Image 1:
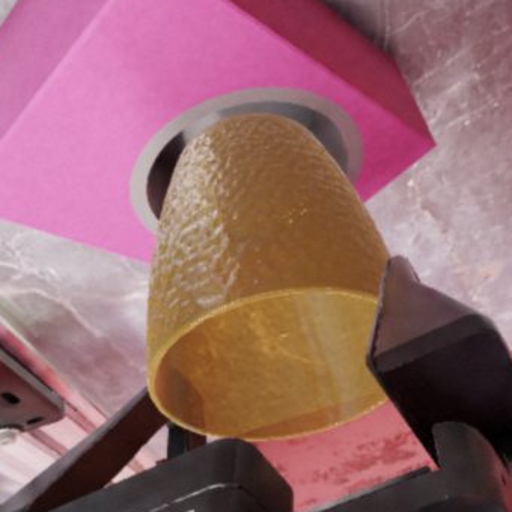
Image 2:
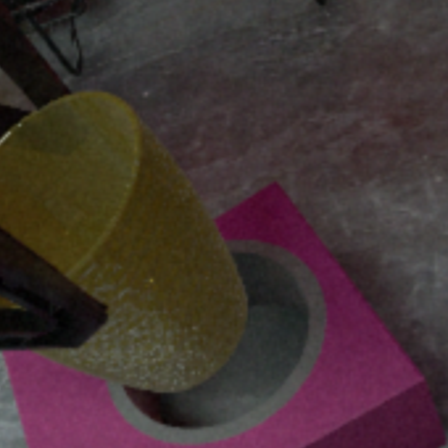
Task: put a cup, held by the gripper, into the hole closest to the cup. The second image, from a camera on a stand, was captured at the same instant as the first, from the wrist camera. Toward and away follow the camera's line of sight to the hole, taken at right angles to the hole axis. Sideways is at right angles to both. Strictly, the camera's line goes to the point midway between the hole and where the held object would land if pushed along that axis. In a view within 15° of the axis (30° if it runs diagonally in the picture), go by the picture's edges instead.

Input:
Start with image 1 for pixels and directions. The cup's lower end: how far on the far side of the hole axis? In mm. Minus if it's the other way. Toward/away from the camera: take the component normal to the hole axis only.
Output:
-8.0
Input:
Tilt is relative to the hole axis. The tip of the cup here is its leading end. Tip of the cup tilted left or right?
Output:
Right
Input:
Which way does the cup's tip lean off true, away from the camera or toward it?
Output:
Away
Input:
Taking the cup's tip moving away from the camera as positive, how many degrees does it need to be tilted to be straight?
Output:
-7°
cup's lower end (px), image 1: (251, 173)
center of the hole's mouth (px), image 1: (250, 181)
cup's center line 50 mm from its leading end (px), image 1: (272, 289)
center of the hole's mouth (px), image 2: (209, 335)
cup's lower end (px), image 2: (184, 327)
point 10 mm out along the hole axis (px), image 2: (197, 319)
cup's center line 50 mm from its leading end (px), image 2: (97, 253)
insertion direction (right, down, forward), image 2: [0.43, 0.50, 0.75]
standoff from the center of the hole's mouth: 3.6 mm
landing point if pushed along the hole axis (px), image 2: (188, 332)
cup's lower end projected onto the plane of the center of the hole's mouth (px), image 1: (248, 165)
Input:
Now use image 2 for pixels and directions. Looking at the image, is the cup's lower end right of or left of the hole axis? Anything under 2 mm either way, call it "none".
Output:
left
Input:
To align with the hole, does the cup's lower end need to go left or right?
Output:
right
